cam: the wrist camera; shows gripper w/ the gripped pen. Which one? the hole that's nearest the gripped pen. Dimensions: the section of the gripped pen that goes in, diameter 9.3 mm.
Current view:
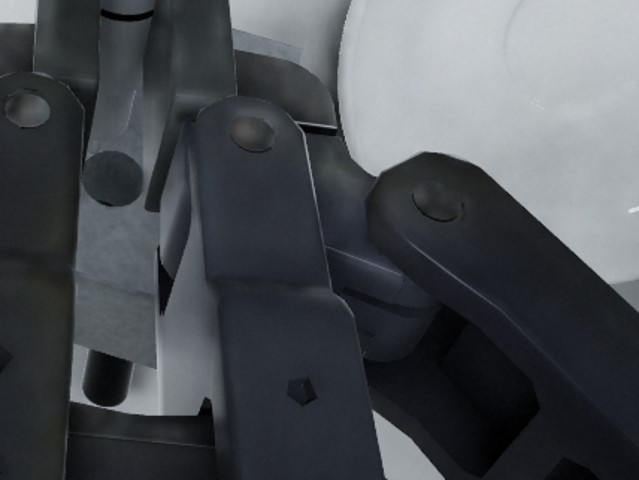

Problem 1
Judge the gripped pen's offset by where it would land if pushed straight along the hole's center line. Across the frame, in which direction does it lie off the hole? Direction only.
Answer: left
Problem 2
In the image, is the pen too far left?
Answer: Yes
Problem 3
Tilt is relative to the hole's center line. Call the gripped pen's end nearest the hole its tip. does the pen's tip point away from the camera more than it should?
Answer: no
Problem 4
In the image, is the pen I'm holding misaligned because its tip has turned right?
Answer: Yes
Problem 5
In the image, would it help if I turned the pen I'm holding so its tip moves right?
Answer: No
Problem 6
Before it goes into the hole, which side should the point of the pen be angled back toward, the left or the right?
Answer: It should be angled back toward the left.
